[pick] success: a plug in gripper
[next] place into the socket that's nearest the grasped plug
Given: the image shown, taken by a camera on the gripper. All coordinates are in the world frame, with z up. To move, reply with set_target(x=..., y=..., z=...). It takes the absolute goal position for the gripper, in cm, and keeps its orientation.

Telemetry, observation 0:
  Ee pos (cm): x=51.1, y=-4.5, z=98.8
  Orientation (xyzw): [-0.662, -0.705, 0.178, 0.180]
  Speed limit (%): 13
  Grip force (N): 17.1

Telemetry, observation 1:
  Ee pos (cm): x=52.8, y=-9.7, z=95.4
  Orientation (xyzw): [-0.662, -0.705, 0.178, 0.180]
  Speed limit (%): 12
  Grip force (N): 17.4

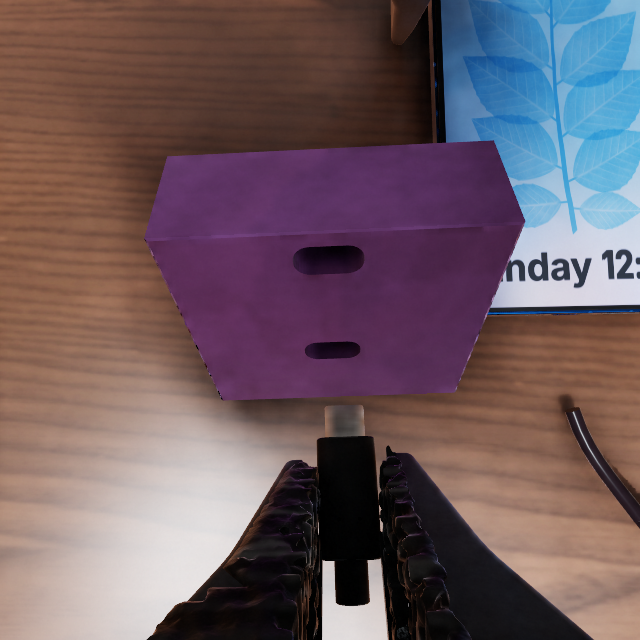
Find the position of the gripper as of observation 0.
x=51.1, y=-4.5, z=98.8
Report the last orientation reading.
[-0.662, -0.705, 0.178, 0.180]
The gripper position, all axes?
x=52.8, y=-9.7, z=95.4
